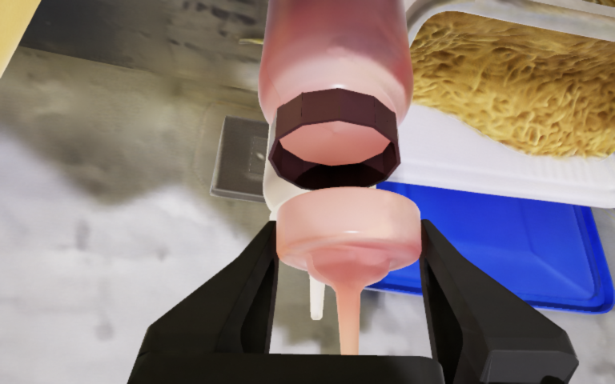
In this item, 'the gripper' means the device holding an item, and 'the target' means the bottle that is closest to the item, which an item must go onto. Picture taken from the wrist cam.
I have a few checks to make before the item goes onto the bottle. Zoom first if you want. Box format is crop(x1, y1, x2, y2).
crop(140, 14, 510, 384)
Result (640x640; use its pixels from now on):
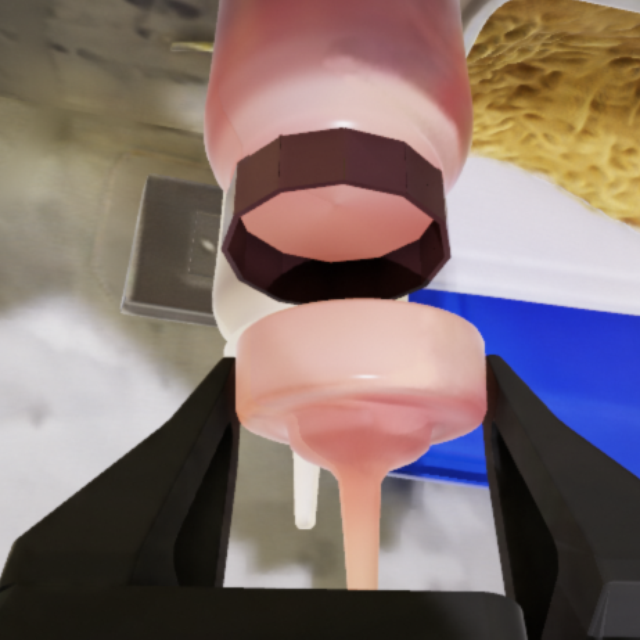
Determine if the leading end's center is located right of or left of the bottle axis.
right
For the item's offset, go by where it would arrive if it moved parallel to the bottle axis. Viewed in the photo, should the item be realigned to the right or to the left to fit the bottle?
Left
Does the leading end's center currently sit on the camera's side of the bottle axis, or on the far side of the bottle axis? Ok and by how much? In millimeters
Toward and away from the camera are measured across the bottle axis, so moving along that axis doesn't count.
far side, 10.7 mm
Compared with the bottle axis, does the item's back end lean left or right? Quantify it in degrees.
0°
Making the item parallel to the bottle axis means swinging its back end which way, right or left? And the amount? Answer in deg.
0°
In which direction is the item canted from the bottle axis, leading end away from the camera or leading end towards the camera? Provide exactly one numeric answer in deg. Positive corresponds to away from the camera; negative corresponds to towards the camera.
-8
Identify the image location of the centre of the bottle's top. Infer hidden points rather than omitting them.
(335, 254)
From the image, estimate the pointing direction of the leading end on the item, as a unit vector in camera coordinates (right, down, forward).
[0.02, -0.92, 0.38]
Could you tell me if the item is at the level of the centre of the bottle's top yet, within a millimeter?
no
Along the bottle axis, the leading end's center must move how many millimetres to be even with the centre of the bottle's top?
17.4 mm
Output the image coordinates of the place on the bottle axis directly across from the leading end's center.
(335, 323)
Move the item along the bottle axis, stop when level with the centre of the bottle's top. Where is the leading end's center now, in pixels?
(357, 280)
